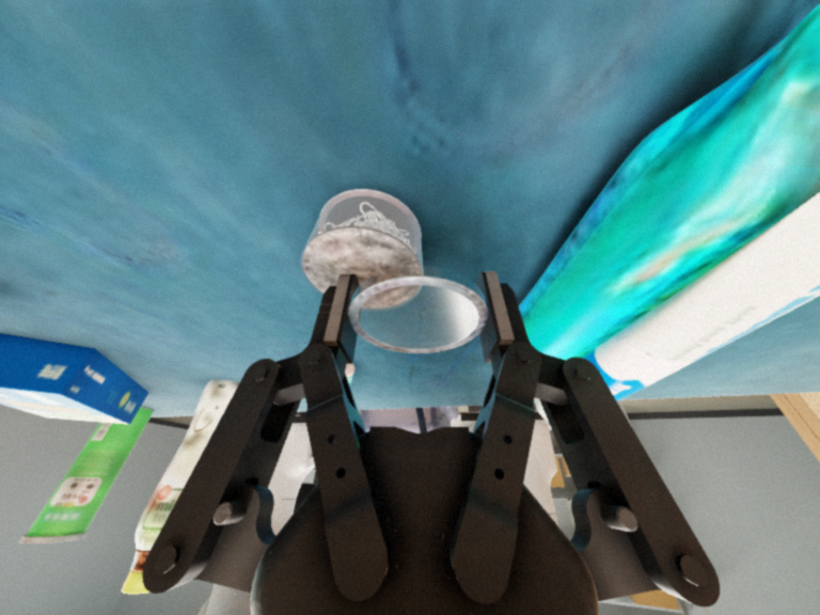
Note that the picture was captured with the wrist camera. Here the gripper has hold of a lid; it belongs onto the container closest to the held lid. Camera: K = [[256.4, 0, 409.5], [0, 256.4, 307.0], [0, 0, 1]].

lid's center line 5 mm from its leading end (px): (417,321)
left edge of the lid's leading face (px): (351,306)
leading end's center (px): (417,312)
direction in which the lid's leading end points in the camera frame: [0.02, -0.82, 0.58]
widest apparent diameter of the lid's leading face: 134 px
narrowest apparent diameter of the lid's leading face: 77 px
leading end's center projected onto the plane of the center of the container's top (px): (418,281)
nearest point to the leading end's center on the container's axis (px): (358,306)
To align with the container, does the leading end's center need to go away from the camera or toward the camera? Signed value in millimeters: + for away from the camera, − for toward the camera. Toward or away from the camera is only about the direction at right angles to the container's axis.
-0.5
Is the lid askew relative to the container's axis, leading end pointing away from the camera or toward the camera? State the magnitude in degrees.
1.0 degrees away
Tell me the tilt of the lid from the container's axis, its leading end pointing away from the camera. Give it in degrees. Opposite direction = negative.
1.0
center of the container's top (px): (364,275)
